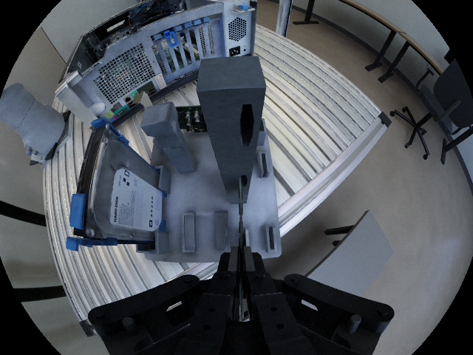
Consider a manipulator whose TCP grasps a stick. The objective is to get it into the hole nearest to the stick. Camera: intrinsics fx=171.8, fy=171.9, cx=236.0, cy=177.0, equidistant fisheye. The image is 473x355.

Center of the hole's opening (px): (243, 181)
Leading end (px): (240, 183)
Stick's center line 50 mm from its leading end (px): (240, 241)
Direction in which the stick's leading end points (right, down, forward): [0.00, -0.95, 0.30]
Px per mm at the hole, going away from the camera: 0.4
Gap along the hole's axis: 0.002 m
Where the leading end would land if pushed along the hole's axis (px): (240, 181)
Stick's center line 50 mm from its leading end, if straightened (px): (243, 241)
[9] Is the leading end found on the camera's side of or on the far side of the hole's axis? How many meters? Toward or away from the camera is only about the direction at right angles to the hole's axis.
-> Unclear from this view: somewhere between 0.011 m to the camera's side and 0.001 m to the far side. A closer look or another angle would help.
